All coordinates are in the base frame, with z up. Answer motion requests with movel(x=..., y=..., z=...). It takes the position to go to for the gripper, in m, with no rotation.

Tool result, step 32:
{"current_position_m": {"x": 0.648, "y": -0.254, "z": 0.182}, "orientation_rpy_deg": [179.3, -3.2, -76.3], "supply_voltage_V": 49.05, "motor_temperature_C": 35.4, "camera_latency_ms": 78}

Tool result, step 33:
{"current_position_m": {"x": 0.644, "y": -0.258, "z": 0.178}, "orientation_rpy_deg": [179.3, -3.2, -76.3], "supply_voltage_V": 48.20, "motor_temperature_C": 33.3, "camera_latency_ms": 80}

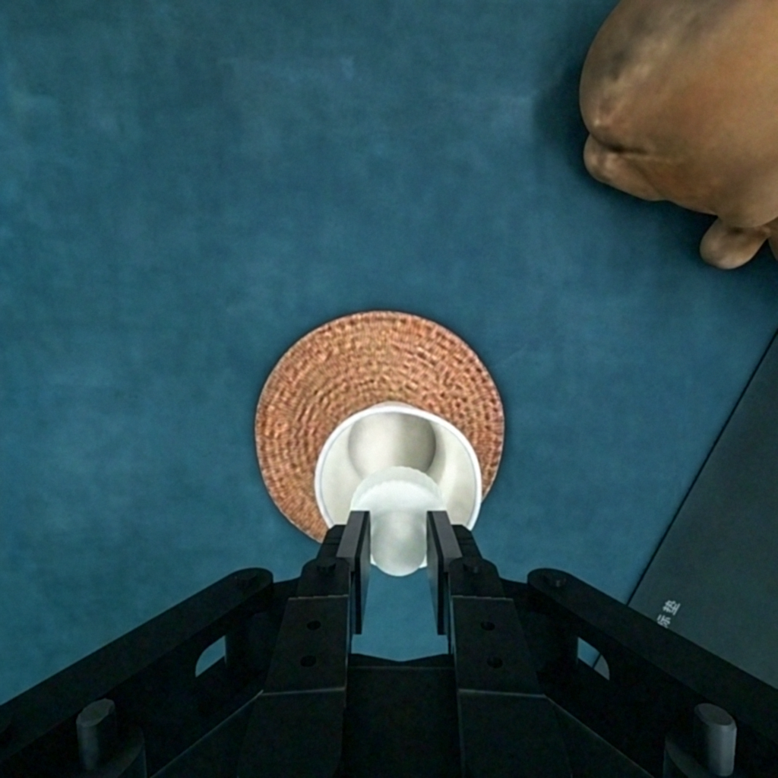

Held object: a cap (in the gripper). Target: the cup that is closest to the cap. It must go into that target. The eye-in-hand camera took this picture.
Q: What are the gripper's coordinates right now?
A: {"x": 0.644, "y": -0.258, "z": 0.178}
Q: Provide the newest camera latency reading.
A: 80 ms
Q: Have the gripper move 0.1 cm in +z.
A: movel(x=0.644, y=-0.258, z=0.179)
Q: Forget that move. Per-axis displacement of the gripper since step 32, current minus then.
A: {"x": -0.004, "y": -0.004, "z": -0.004}
